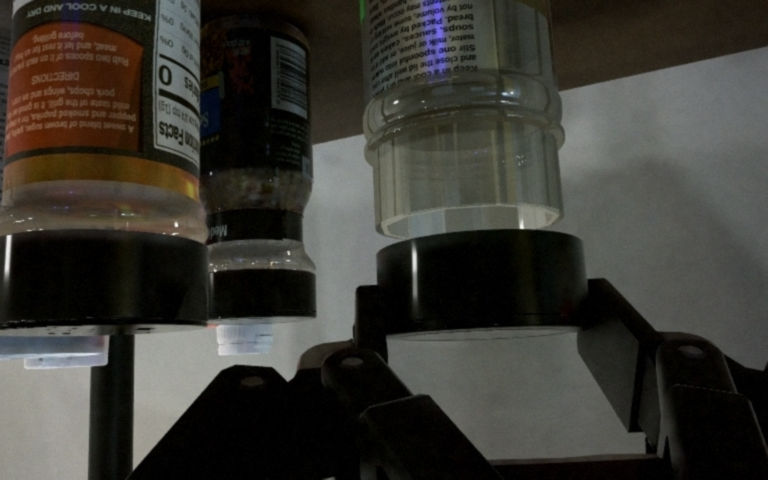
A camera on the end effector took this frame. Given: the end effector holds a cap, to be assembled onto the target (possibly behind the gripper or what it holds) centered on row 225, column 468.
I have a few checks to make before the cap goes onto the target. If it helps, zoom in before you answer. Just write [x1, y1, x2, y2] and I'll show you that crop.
[290, 170, 600, 480]
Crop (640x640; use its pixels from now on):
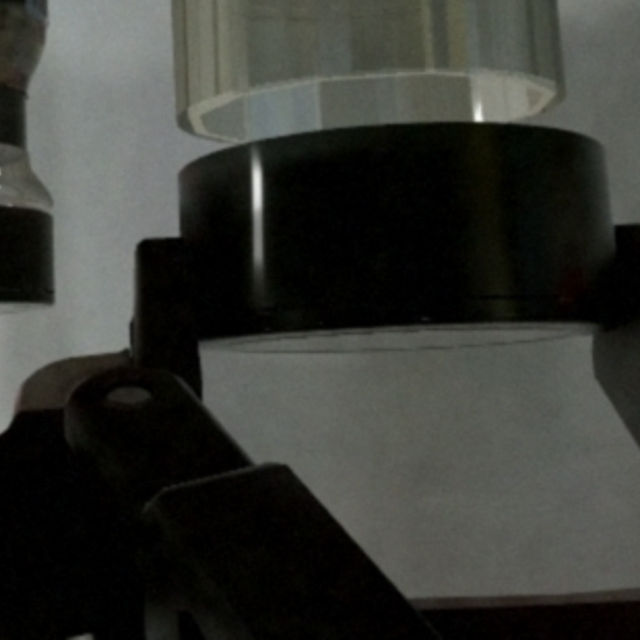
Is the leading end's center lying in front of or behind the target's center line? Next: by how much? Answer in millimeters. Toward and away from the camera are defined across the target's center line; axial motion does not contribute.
2.2 mm in front
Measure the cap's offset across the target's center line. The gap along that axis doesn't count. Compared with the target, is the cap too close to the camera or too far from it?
Too close
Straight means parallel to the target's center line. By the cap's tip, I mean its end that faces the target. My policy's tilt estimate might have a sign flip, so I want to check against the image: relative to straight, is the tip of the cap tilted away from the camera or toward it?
The tip is tilted away from the camera.
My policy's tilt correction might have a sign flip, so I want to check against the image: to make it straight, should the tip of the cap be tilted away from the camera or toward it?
The tip should be tilted toward the camera.
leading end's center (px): (387, 168)
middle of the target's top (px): (368, 114)
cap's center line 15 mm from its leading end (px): (394, 284)
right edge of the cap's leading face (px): (603, 154)
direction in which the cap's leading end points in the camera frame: [-0.03, -0.98, 0.21]
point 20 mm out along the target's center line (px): (378, 265)
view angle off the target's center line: 79 degrees
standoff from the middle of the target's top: 7.7 mm
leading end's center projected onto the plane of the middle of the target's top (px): (382, 109)
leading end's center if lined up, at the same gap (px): (372, 171)
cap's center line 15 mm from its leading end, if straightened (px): (395, 284)
